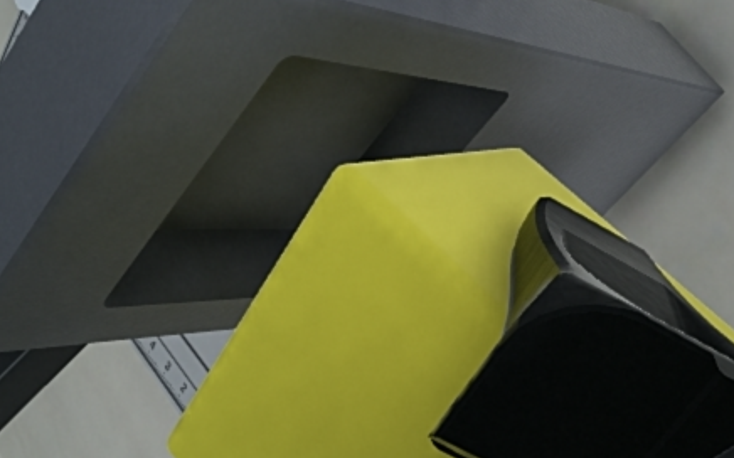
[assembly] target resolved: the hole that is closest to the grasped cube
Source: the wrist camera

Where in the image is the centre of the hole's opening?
[317, 194]
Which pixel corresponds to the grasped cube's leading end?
[352, 281]
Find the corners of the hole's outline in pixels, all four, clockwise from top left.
[285, 53], [512, 92], [339, 291], [98, 308]
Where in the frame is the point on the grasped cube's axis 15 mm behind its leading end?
[409, 339]
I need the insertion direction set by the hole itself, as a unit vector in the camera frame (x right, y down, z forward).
[-0.51, -0.71, 0.49]
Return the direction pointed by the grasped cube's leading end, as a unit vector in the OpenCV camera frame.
[-0.69, -0.61, 0.40]
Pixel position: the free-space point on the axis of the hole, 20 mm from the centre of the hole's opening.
[369, 277]
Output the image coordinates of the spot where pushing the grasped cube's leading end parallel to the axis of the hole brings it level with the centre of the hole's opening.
[305, 206]
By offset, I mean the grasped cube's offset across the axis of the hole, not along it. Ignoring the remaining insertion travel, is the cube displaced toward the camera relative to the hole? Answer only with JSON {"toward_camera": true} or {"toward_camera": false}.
{"toward_camera": false}
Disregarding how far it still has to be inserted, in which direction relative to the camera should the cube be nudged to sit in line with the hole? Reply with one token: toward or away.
toward
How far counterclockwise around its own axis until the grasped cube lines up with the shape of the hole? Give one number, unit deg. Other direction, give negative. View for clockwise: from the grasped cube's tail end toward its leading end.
+1
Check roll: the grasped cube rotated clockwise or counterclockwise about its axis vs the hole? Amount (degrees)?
1° clockwise
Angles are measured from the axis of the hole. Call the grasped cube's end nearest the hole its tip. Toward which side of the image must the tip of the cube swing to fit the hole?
Right
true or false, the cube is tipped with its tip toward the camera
true
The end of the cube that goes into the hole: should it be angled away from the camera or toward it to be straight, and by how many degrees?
Away from the camera, 3°
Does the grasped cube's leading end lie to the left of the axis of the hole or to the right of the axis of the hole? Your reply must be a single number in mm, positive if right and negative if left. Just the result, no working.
-3
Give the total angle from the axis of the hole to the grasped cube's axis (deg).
13
